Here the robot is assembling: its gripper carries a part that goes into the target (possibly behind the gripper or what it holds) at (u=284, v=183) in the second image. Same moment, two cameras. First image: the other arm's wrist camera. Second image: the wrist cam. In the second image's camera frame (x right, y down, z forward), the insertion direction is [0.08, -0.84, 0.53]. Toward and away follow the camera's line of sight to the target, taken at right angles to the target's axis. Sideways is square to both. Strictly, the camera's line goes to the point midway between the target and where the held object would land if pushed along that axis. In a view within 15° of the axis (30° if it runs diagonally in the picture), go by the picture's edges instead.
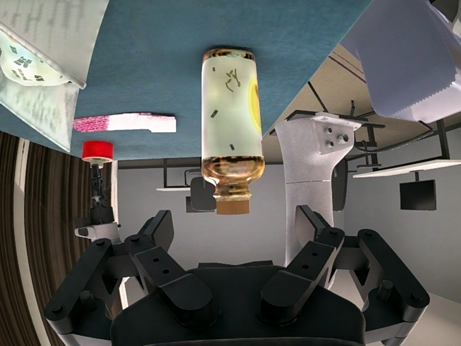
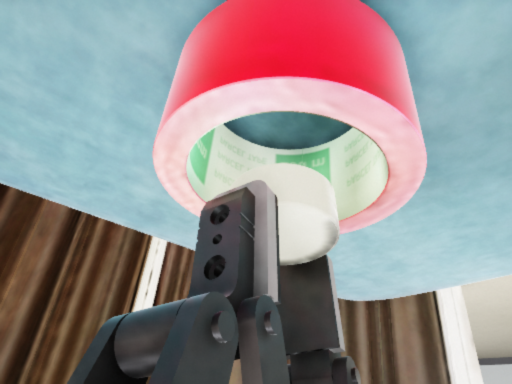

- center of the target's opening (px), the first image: (97, 160)
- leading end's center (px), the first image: (96, 161)
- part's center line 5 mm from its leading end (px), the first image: (96, 163)
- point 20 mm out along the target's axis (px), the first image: (97, 166)
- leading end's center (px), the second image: (280, 198)
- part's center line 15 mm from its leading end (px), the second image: (281, 231)
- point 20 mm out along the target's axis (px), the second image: (282, 231)
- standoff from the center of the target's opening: 0.005 m
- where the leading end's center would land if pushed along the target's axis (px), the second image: (281, 188)
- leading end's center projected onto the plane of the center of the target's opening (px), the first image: (96, 160)
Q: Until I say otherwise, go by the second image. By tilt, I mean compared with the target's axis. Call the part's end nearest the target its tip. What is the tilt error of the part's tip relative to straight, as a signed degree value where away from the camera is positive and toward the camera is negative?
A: +7°
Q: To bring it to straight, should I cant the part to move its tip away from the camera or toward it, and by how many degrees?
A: Tip toward the camera, 7°
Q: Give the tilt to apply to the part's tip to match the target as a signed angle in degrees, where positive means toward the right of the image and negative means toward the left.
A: +3°
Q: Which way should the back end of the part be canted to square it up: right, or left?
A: It should be canted left.
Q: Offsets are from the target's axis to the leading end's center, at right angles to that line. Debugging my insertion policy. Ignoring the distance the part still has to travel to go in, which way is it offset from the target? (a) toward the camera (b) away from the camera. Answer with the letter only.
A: b
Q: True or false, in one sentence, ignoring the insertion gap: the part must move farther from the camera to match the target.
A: False, it must not move farther from the camera.
